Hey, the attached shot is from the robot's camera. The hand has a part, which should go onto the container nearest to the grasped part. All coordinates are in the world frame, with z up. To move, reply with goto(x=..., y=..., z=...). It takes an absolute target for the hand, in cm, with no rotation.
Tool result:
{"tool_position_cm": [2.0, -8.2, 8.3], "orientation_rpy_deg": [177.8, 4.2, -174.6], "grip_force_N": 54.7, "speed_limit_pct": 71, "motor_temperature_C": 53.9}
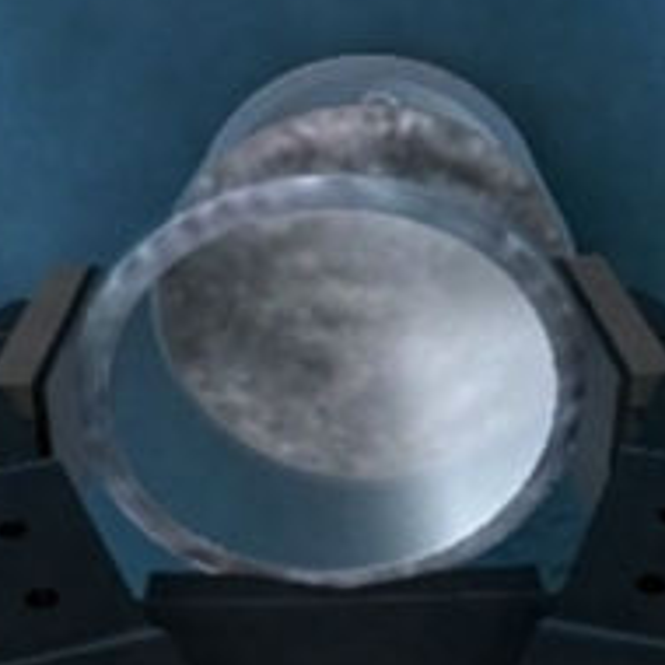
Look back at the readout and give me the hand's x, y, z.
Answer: [2.0, -8.2, 8.3]
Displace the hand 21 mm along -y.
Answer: goto(x=2.0, y=-10.3, z=8.3)
